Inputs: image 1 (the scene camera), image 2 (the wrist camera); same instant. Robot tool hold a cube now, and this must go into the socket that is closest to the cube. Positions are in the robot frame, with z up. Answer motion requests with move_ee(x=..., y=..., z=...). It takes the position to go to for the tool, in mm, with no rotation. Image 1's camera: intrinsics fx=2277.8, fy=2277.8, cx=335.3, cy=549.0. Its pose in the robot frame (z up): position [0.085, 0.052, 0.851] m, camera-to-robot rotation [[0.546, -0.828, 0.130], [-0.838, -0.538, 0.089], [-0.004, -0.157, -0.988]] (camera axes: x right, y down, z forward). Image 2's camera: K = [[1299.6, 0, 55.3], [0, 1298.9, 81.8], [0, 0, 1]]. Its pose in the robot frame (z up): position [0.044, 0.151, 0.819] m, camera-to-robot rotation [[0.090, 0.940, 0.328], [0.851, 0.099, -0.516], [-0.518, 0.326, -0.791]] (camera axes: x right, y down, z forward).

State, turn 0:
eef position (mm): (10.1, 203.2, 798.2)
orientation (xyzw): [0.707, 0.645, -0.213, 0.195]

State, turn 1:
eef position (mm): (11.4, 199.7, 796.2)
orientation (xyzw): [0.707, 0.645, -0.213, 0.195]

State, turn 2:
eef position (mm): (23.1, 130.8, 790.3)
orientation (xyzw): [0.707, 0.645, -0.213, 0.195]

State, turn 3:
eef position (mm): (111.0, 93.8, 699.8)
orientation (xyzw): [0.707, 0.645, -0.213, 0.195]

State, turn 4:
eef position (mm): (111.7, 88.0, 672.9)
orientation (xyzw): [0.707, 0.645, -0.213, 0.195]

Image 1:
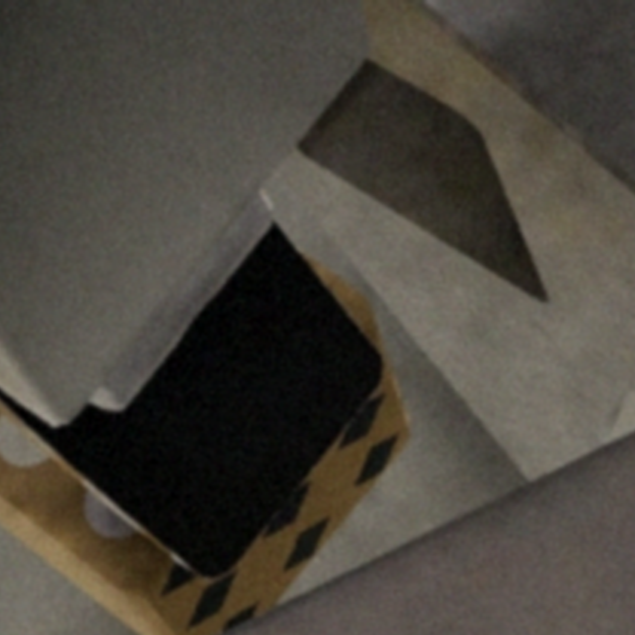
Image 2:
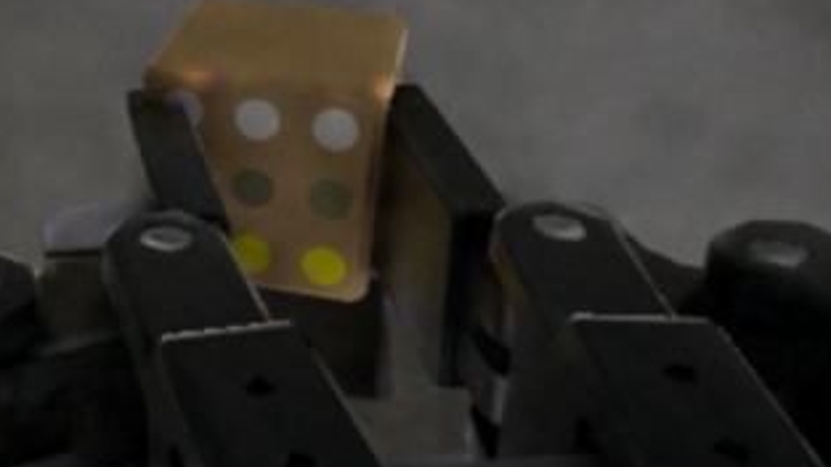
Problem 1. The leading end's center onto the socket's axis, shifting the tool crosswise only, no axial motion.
move_ee(x=111.8, y=88.9, z=670.1)
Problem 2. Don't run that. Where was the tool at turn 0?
(10.1, 203.2, 798.2)
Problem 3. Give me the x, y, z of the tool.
(111.7, 88.0, 672.9)
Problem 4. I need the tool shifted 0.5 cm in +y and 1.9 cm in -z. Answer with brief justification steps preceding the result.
Now at (111.7, 88.0, 672.9)
Move by (0.0, 5.0, -19.0)
x: 111.7 + 0.0 = 111.7
y: 88.0 + 5.0 = 93.0
z: 672.9 - 19.0 = 653.9
So: move_ee(x=111.7, y=93.0, z=653.9)
